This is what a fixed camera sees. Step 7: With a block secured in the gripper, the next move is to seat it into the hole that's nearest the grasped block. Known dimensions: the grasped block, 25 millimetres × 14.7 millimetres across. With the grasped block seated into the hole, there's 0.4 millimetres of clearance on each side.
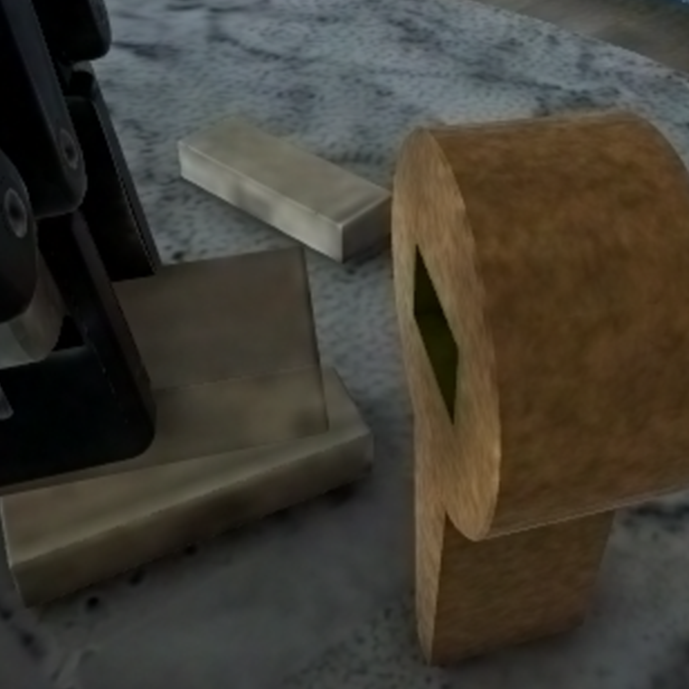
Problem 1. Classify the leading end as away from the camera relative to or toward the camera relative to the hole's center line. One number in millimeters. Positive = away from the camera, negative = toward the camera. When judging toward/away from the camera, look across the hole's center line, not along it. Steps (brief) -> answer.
Leading end at [316, 335], hole at [433, 330]
Gap along the axis ≈ 17.7 mm
Pushed straight in, it lands at [434, 316]
Its miss has a component of 2.6 px toward the camera
Scale that way ≈ 1.35 px/mm
Offset = 2.6 / 1.35 = 1.9 mm
Final answer: -1.9

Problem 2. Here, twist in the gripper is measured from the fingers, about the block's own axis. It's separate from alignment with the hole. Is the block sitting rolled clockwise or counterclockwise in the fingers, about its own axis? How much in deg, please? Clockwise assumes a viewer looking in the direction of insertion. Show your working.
Across its leading end, its midline runs from [308, 278] to [325, 400]
Square in the fingers, that would run from [308, 280] to [325, 397]
So it's rolled about 2° clockwise
Final answer: 2° clockwise

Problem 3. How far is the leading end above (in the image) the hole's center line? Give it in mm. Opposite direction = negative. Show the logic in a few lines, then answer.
Leading end at [316, 335], hole at [433, 330]
Gap along the axis ≈ 17.7 mm
Pushed straight in, it lands at [434, 316]
Its miss has a component of 13.2 px up in the image
Scale that way ≈ 6.61 px/mm
Offset = 13.2 / 6.61 = 2.0 mm
Final answer: 2.0

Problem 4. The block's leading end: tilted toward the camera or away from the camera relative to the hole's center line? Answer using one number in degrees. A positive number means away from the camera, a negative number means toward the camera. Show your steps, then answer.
If it were straight, the block would be seen about 85° from end-on
It's seen about 90° from end-on
Its back end leans 90 - 85 = 5° away from the camera, so its leading end points toward the camera
Final answer: -5

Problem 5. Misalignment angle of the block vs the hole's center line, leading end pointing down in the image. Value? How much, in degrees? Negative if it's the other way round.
-1

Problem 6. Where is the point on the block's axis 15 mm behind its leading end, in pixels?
[208, 353]

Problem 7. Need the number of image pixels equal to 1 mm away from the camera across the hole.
1.3

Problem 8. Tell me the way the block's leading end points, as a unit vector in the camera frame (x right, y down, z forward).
[0.96, -0.14, 0.24]

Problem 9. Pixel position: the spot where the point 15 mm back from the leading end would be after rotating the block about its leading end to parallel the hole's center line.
[208, 351]

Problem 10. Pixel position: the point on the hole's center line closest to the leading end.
[317, 348]
